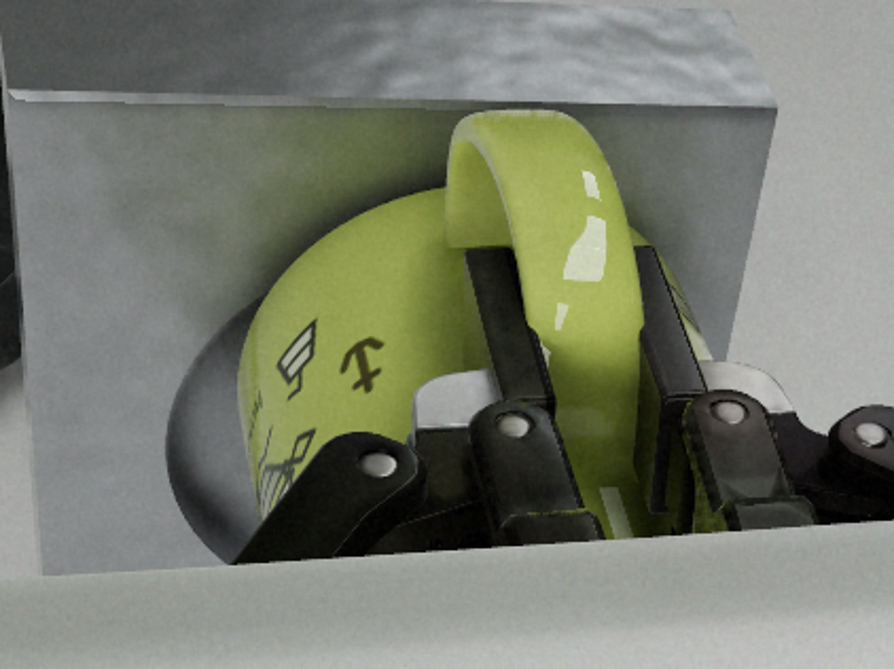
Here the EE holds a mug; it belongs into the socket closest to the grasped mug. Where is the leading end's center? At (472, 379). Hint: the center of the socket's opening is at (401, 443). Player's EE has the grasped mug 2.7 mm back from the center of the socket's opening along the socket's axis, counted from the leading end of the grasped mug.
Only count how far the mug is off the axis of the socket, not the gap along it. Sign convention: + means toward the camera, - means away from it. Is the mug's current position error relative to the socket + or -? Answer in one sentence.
The error is +.

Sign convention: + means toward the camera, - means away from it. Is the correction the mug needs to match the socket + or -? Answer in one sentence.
The correction is -.

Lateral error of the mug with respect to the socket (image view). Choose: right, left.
Right

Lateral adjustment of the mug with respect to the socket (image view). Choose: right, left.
Left

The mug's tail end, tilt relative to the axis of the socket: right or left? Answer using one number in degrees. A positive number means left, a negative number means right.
0
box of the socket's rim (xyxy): [165, 251, 621, 607]
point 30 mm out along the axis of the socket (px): (430, 551)
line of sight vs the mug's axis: 39°
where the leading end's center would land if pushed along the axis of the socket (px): (469, 370)
